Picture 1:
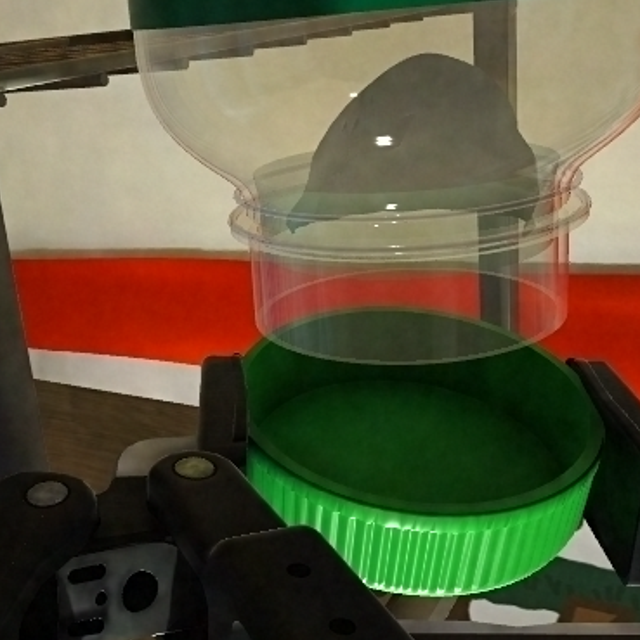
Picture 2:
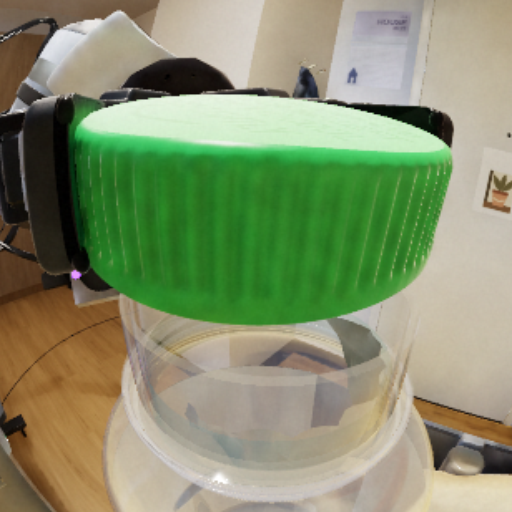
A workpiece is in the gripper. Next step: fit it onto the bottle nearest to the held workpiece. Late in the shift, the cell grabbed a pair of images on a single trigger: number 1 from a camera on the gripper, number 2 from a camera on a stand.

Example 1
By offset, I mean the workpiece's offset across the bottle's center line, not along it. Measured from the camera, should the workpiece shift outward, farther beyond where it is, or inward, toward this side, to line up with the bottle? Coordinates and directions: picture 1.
Outward

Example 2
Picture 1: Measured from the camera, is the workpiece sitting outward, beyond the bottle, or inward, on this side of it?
Inward

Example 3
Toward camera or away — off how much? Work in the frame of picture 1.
7 mm toward the camera.

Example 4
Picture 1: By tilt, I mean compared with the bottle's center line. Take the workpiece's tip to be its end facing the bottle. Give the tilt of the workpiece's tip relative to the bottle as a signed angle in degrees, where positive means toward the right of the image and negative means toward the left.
+8°

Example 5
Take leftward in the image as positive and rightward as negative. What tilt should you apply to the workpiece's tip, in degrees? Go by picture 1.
8°

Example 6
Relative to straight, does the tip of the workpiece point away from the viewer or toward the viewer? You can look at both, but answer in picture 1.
toward

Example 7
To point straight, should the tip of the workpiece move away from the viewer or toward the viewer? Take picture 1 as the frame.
away

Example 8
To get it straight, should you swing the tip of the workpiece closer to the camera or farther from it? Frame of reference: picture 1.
farther
